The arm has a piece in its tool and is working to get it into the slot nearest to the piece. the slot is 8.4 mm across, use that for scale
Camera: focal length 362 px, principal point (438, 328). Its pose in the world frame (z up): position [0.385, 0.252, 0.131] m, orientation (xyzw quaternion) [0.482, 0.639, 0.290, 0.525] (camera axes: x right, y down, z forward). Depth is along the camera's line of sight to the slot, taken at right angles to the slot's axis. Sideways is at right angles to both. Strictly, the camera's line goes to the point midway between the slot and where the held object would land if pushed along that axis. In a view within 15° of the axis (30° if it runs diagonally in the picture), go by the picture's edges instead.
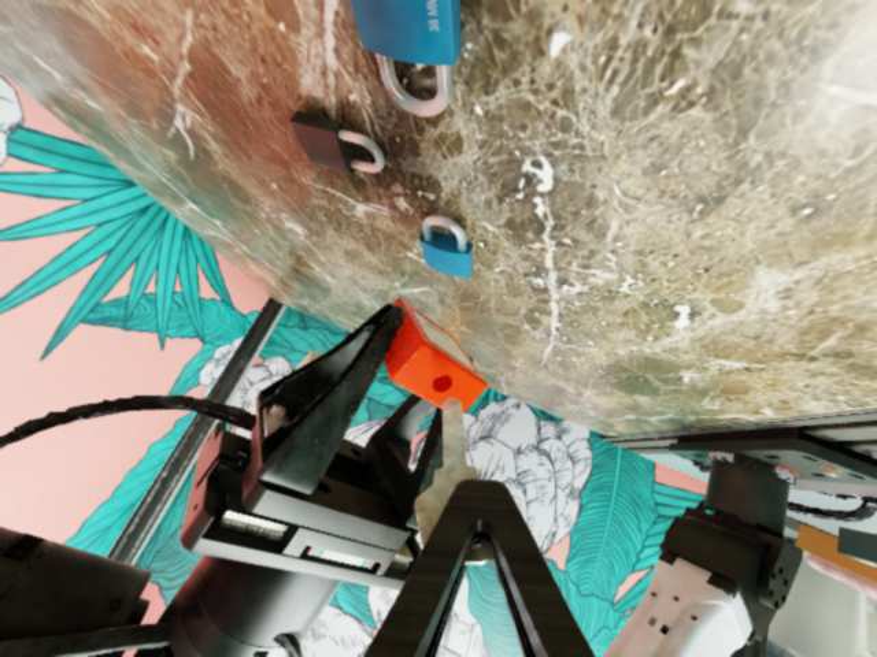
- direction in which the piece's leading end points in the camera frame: [-0.01, -0.57, 0.82]

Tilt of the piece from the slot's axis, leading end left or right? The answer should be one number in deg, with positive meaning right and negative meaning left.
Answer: 18
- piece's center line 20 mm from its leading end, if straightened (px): (471, 436)
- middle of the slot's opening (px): (442, 383)

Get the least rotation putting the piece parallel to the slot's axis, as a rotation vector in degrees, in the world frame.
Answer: [-13, -10, -6]
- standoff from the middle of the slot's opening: 10 mm

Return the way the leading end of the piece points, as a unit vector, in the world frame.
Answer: [0.60, -0.33, -0.73]
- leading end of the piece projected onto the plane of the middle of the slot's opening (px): (443, 383)
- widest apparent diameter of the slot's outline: 21 px
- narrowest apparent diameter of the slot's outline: 16 px

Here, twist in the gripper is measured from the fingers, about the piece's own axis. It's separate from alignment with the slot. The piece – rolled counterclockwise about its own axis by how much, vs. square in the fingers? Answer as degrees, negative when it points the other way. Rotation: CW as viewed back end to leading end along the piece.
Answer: 3
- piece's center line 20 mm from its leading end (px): (453, 444)

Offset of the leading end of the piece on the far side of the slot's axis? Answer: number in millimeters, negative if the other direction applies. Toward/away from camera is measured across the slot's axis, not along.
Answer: 0

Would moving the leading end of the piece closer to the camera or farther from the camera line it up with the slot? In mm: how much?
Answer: 0 mm
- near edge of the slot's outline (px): (438, 376)
